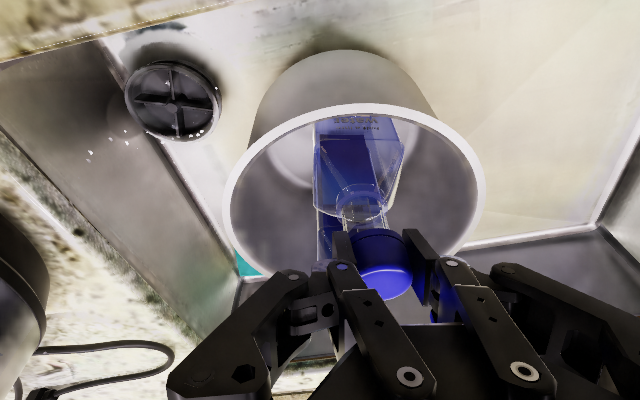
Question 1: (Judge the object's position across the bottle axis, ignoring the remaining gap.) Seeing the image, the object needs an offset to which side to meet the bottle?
The left

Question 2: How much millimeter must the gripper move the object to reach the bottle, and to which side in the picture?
2.8 mm to the left

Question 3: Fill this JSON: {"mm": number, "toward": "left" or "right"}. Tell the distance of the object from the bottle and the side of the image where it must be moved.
{"mm": 2.8, "toward": "left"}

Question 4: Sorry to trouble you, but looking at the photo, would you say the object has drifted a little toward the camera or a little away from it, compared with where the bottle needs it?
toward

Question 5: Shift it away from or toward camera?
Away
